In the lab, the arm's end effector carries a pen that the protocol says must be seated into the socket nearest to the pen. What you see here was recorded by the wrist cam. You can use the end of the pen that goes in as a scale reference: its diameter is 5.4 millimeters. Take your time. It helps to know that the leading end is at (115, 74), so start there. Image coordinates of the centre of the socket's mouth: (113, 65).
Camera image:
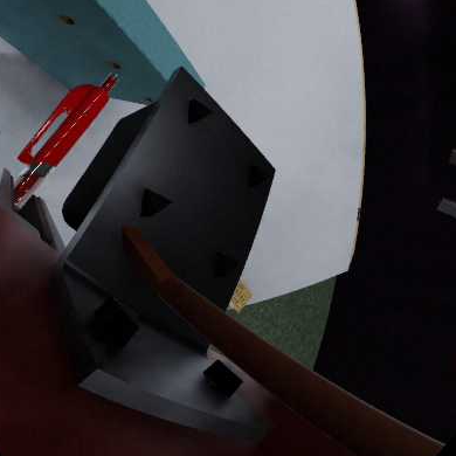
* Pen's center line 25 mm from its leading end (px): (85, 113)
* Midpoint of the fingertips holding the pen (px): (9, 201)
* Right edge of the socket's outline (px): (120, 68)
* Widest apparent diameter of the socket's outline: 14 px
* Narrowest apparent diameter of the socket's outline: 5 px
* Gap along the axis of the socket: 5 mm
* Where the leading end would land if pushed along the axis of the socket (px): (119, 66)
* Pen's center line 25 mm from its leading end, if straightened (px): (95, 120)
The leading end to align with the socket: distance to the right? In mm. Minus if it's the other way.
-3
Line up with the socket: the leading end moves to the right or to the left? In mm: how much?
Left, 3 mm
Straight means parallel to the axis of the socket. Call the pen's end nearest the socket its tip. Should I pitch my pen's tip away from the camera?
No.
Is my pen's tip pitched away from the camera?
Yes.
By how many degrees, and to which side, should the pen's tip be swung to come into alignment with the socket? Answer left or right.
13 degrees, left
